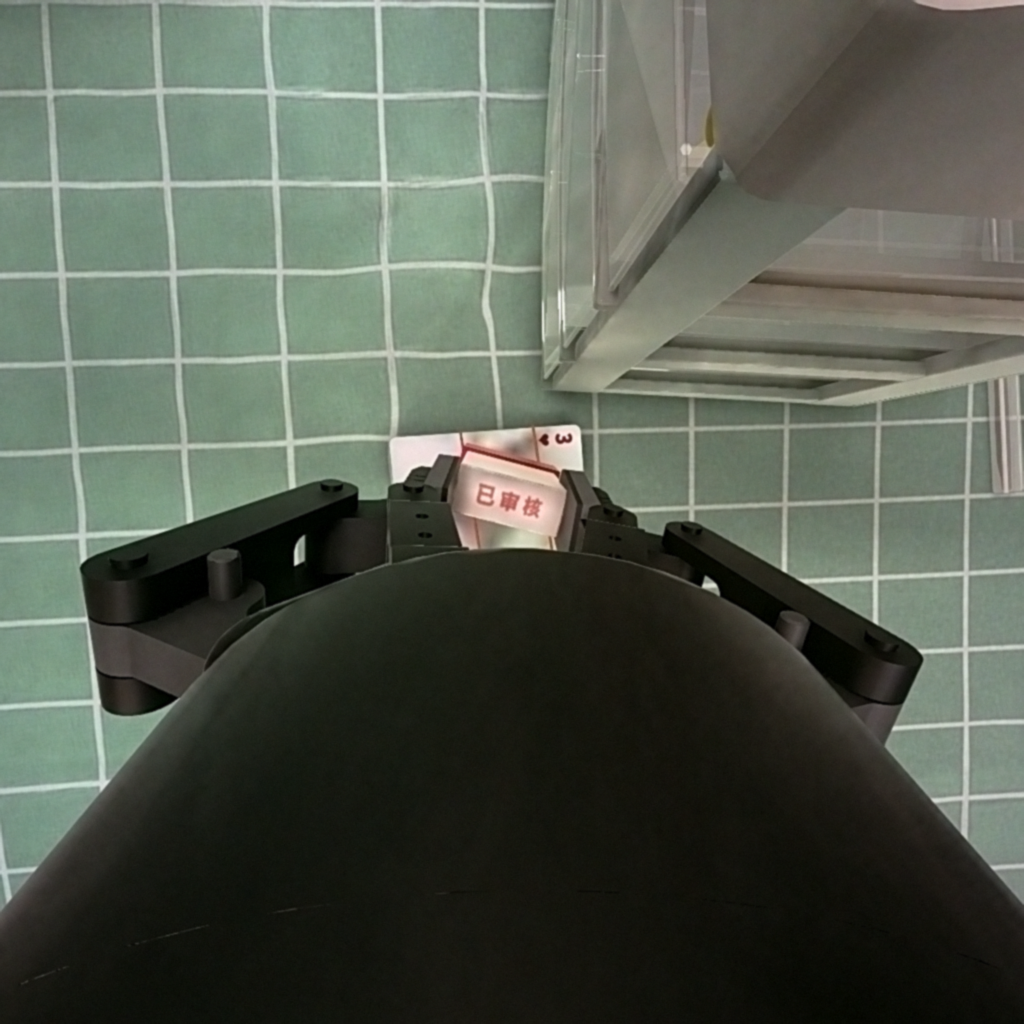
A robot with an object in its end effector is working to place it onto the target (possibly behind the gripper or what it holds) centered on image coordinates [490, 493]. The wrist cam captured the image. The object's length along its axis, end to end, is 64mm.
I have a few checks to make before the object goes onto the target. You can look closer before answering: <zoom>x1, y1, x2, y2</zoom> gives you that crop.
<zoom>280, 300, 660, 680</zoom>
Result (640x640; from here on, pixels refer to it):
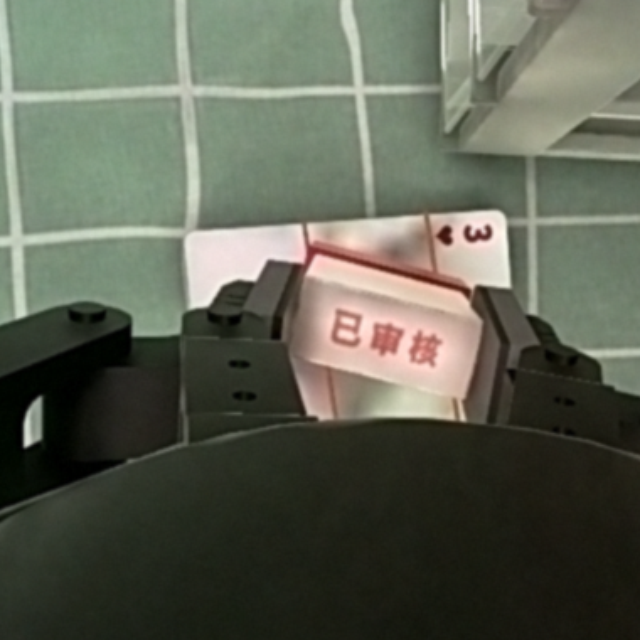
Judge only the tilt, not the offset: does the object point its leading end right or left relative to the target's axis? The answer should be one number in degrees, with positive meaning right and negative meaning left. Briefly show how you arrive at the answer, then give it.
Leading end at (379, 294)
50 mm back along its center line: (384, 326)
If it were straight, that would be at (390, 293)
The difference has a component of 5.5 px left
At about 5.25 px/mm, that's 5.5 / 5.25 = 1.0 mm
Its back end leans asin(1.0 / 50) = 1° that way, so its leading end points right
So: 1
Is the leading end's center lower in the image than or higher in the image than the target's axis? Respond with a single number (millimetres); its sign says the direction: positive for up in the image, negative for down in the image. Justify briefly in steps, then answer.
Leading end at (379, 294), target at (354, 326)
Gap along the axis ≈ 17.3 mm
Pushed straight on, it lands at (376, 294)
Its miss has a component of 31.7 px up in the image
Scale that way ≈ 3.81 px/mm
Offset = 31.7 / 3.81 = 8.3 mm
So: 8.3
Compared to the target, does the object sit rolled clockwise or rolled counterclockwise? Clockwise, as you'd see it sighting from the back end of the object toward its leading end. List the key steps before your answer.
Across its leading end, its midline runs from (304, 274) to (453, 313)
Matched to the target, that would run from (302, 300) to (455, 288)
So it's rolled about 19° clockwise
So: clockwise
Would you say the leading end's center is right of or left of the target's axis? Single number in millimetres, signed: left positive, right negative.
-5.8
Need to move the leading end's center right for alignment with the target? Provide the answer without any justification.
no
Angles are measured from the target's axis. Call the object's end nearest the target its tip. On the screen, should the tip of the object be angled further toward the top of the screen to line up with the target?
No
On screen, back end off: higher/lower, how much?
Lower, 7°
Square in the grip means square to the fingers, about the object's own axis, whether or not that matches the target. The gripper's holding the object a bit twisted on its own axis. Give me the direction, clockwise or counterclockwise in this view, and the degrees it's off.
Clockwise, 8°
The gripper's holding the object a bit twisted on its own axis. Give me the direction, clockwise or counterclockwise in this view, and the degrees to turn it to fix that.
Counterclockwise, 8°
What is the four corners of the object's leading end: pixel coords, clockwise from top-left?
(313, 239), (462, 279), (443, 347), (295, 309)
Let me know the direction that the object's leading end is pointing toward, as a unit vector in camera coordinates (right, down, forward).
[-0.03, -0.19, 0.98]
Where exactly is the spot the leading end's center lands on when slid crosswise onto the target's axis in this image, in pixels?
(355, 328)
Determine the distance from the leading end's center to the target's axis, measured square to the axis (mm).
10.1
